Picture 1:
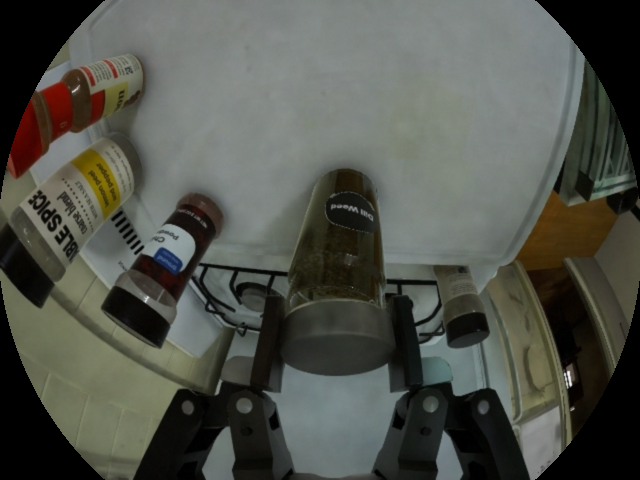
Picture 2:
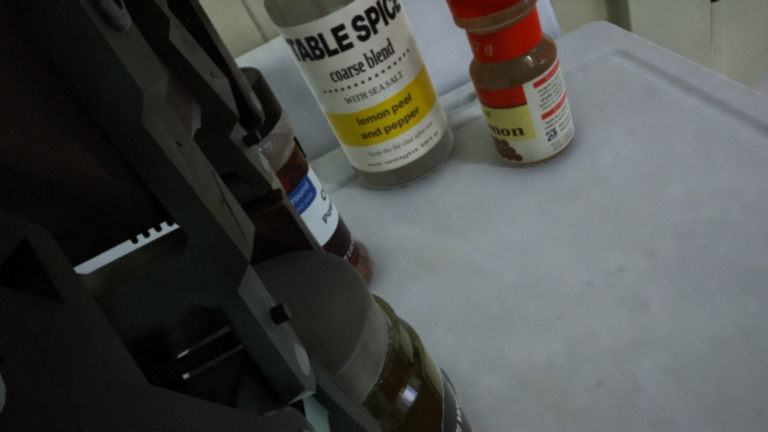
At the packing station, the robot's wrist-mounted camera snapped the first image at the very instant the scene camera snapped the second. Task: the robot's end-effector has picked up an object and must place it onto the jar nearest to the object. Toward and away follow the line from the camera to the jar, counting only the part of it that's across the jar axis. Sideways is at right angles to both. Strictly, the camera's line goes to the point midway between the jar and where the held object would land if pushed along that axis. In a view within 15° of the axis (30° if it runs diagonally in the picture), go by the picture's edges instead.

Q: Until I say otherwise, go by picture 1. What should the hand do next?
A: Tilt the object's tail end 5.6 deg to the left and 5.6 deg away from the viewer, pivoting on its leading end. Shift the object 3 mm to the left and 5 mm toward the viewer. Then guide it straight on.
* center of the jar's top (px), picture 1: [333, 311]
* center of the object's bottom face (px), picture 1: [337, 330]
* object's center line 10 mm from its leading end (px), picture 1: [337, 351]
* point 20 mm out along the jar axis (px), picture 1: [326, 358]
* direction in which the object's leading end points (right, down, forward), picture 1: [0.04, -0.62, 0.79]
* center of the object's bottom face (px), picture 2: [298, 354]
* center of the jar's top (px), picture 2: [327, 350]
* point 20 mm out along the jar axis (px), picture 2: [289, 301]
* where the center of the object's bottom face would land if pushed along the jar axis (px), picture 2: [309, 366]
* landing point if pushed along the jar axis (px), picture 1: [338, 318]
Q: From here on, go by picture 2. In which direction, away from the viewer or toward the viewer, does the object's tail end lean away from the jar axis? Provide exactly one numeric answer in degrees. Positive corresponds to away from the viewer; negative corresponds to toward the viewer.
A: -7.4
